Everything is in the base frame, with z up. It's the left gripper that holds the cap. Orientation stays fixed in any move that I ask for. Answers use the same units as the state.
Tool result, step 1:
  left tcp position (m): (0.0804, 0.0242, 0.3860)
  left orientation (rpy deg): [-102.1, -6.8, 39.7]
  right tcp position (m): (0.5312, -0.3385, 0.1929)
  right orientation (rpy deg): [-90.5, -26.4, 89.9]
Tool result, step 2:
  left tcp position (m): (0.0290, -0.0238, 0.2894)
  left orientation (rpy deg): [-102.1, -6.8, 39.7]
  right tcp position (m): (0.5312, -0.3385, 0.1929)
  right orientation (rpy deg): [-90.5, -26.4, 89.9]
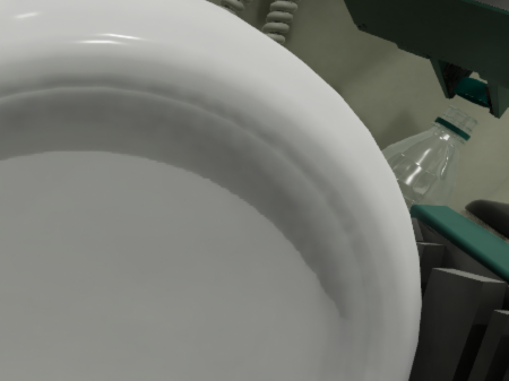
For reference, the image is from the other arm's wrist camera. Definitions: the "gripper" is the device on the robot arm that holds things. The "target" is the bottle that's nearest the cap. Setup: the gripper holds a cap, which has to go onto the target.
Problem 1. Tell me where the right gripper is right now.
(0.5312, -0.3385, 0.1929)
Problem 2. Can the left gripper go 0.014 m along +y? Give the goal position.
(0.0290, -0.0098, 0.2894)
